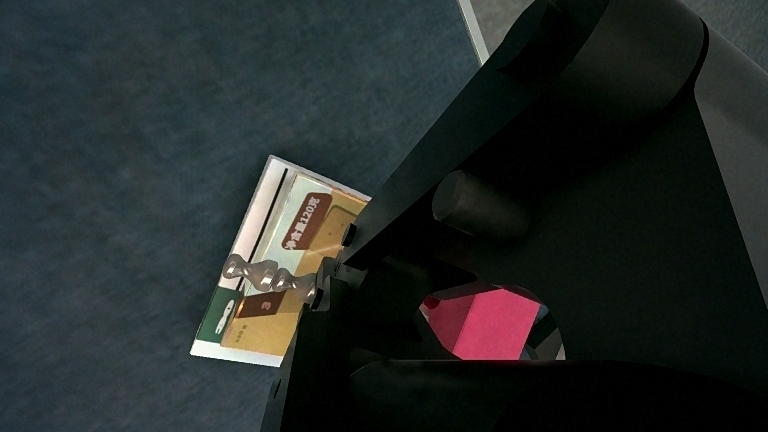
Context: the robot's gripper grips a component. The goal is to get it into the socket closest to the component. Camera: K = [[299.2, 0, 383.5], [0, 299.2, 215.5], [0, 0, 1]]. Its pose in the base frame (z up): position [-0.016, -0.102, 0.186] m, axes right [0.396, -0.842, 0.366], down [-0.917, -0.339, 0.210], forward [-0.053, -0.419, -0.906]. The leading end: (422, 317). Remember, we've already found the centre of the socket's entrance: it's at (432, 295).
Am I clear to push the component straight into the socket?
No. Swing the component's back end 2° to the near side, pivoting on its leading end. Move the component 10.2 mm toward the top of the picture and 0.7 mm to the far side. Then guide it straight in.

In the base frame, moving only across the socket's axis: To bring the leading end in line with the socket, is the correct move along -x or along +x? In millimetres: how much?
9.5 mm +x

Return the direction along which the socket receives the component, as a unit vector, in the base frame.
[0.00, -1.00, 0.00]

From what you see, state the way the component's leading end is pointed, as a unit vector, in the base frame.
[0.00, -1.00, 0.04]
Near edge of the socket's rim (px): (441, 297)
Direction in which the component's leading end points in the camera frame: [0.86, 0.35, 0.38]
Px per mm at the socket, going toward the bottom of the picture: 2.3
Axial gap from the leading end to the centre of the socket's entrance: 3.0 mm
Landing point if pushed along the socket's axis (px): (428, 319)
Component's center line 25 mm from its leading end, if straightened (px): (372, 305)
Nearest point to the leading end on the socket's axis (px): (427, 293)
